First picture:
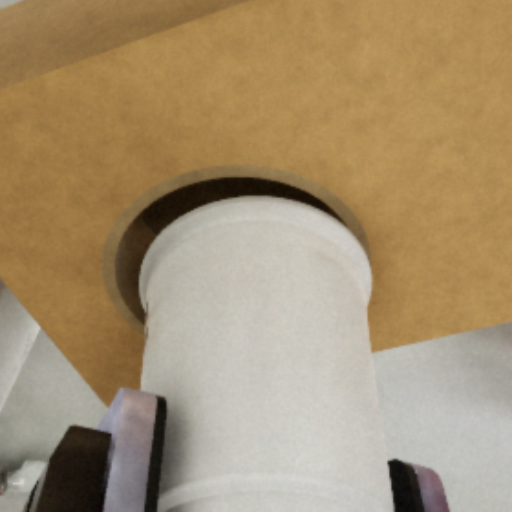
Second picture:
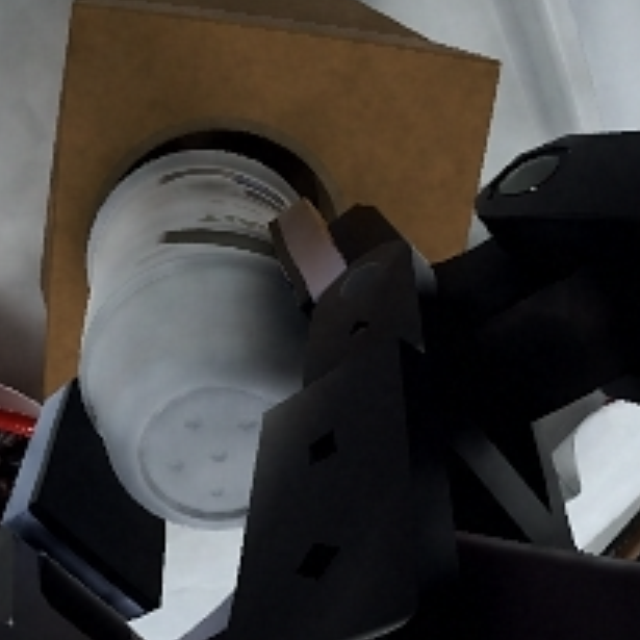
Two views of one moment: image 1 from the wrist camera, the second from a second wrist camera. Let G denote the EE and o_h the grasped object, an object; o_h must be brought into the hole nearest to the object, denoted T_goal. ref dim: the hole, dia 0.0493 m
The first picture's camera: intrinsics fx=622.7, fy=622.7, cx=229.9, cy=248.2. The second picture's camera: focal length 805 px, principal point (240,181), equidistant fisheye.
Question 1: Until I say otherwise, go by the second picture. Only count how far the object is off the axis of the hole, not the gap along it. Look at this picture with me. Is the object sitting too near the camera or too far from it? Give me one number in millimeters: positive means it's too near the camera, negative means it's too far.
-2.2 mm
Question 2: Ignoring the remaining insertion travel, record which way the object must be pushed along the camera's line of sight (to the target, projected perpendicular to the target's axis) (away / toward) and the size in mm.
Toward, 2.2 mm
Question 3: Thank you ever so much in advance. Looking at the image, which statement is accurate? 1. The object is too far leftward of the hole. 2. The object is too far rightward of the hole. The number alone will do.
1
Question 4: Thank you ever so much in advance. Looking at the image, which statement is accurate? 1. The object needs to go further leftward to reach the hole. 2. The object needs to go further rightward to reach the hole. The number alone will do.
2
